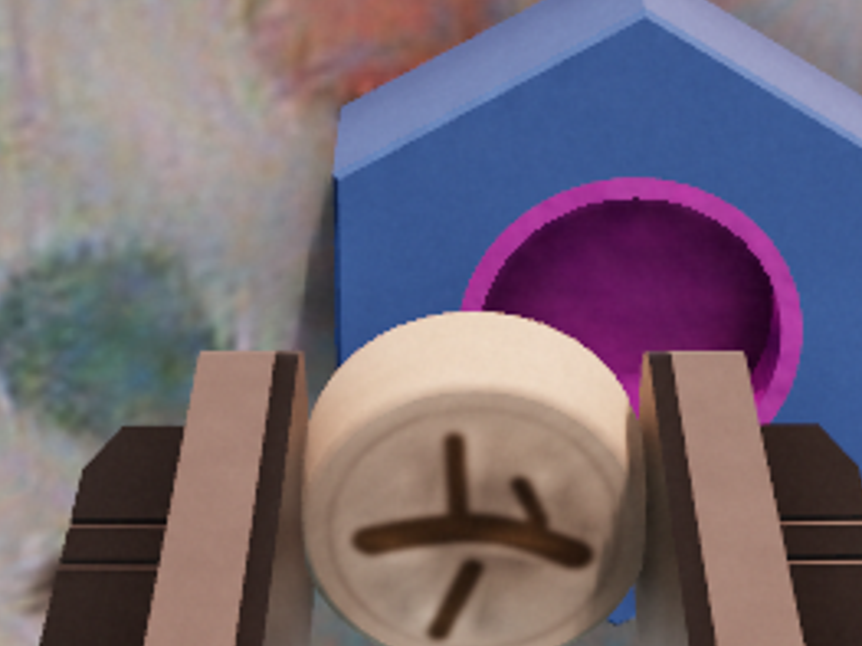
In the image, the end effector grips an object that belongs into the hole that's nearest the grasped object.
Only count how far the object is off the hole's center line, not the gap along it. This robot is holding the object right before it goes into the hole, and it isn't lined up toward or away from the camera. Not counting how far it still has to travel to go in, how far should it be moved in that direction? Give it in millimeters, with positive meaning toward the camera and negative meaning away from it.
-6.7 mm

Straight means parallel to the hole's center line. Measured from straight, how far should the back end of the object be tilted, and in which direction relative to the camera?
5°, toward the camera

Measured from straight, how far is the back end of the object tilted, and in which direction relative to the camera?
5°, away from the camera

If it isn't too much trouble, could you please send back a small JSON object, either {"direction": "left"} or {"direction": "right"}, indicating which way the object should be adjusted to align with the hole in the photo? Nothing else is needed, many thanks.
{"direction": "right"}

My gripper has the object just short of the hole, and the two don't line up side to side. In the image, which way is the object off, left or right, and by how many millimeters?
Left, 13.1 mm

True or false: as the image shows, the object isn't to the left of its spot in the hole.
False
